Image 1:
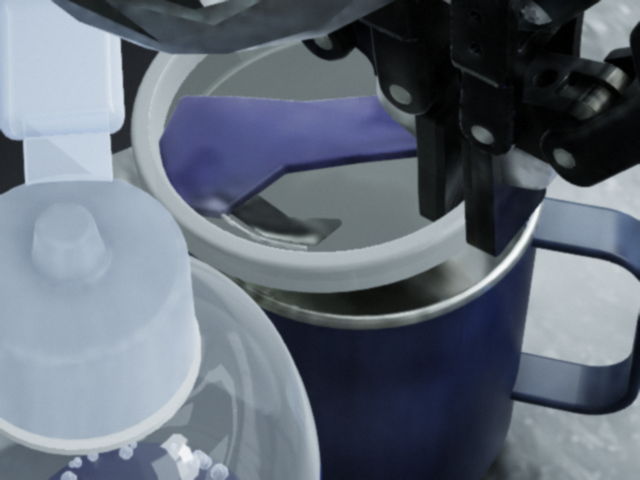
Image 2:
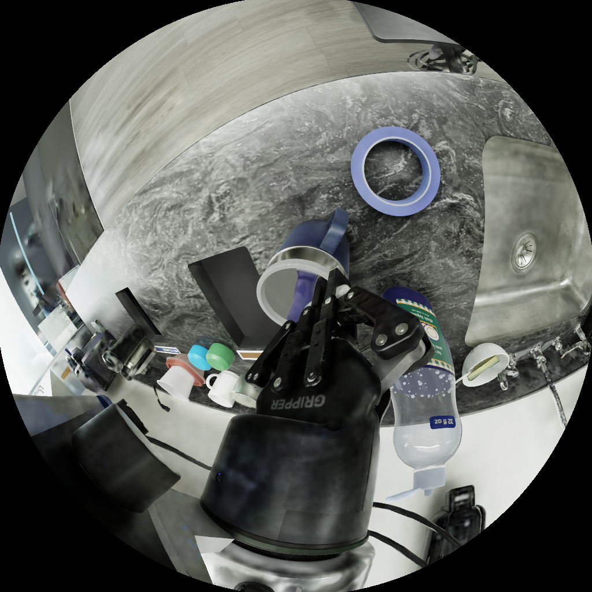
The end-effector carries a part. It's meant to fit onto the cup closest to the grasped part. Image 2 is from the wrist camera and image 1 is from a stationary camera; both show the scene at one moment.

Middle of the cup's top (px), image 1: (357, 168)
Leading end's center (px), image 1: (331, 135)
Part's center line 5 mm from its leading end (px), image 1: (330, 120)
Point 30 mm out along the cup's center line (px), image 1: (361, 82)
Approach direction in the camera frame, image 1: [-0.01, 0.61, 0.79]
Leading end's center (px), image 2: (301, 298)
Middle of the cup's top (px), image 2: (305, 286)
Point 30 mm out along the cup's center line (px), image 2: (298, 304)
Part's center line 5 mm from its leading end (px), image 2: (300, 301)
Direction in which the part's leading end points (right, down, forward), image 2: [0.25, -0.65, 0.72]
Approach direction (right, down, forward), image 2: [0.23, -0.59, 0.78]
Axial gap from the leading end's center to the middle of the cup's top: 12 mm
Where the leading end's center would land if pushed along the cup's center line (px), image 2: (304, 290)
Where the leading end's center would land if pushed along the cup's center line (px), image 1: (330, 169)
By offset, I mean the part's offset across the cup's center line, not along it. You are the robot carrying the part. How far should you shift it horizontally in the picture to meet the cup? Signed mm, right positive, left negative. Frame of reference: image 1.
+6 mm
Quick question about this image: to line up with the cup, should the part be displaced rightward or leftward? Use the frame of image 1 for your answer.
It should be displaced rightward.
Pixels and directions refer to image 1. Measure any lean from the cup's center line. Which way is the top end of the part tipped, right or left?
It's tipped left.
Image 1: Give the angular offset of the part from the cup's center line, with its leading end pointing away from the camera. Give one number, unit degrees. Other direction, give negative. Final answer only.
0
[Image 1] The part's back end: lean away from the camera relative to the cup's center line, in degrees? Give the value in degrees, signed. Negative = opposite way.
0
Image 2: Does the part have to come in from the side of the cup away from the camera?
Yes
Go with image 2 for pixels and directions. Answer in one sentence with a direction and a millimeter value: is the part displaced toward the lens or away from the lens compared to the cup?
It is displaced 6 mm away from the lens.
